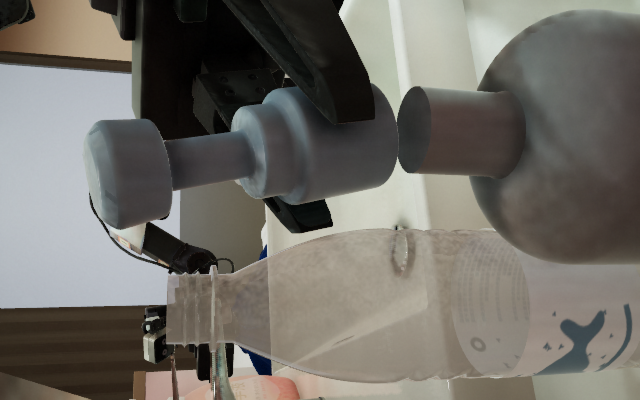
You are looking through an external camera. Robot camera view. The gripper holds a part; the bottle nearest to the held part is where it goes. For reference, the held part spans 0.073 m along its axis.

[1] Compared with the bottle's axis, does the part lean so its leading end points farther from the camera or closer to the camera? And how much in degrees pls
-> farther, 15°
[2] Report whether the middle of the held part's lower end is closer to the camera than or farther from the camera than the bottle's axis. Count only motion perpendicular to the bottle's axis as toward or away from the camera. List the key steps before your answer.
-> Leading end at (366, 134), bottle at (412, 130)
Gap along the axis ≈ 11.6 mm
Pushed straight on, it lands at (406, 136)
Its miss has a component of 5.3 px farther from the camera
Scale that way ≈ 1.46 px/mm
Offset = 5.3 / 1.46 = 3.6 mm
Answer: farther
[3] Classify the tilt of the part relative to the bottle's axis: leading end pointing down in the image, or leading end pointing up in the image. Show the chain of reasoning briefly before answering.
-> Leading end at (366, 134)
50 mm back along its center line: (189, 162)
If it were straight, that would be at (178, 124)
The difference has a component of 36.3 px down in the image
At about 4.15 px/mm, that's 36.3 / 4.15 = 8.7 mm
Its tail end leans asin(8.7 / 50) = 10° that way, so its leading end points up in the image
Answer: up
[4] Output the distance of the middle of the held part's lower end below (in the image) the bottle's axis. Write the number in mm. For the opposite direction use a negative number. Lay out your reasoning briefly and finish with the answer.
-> Leading end at (366, 134), bottle at (412, 130)
Gap along the axis ≈ 11.6 mm
Pushed straight on, it lands at (406, 136)
Its miss has a component of 6.9 px down in the image
Scale that way ≈ 3.66 px/mm
Offset = 6.9 / 3.66 = 1.9 mm
Answer: 1.9
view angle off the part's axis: 56°
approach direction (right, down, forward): [0.97, 0.02, 0.26]
